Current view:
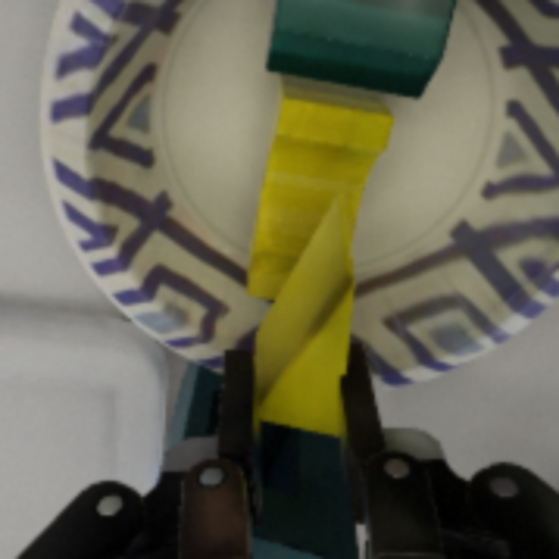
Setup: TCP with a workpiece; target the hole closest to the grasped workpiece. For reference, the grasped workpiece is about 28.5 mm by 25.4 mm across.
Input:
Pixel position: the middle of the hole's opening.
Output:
(254, 439)

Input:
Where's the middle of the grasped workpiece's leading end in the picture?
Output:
(295, 383)

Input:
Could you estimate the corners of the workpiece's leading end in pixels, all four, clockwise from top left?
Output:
(255, 332), (333, 352), (339, 438), (251, 419)

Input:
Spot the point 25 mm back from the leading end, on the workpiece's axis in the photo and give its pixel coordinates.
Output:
(332, 332)

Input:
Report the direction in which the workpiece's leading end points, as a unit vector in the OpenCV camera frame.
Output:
[-0.35, 0.68, 0.65]

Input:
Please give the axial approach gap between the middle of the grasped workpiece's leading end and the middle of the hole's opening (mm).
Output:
18.3

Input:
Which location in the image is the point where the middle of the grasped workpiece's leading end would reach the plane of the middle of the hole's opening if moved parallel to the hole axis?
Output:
(271, 428)

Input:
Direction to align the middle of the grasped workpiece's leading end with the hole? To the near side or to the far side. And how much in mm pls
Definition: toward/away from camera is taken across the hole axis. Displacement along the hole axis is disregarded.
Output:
8.0 mm to the near side

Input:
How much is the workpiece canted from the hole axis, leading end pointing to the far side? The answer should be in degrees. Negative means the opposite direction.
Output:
15

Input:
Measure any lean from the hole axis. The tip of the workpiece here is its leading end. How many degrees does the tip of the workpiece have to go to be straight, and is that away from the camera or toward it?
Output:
15°, toward the camera

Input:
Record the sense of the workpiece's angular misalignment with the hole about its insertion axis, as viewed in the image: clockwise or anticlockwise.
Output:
anticlockwise

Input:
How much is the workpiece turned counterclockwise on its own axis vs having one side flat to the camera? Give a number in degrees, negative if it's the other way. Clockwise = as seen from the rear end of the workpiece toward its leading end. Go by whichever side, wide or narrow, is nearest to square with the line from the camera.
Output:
31
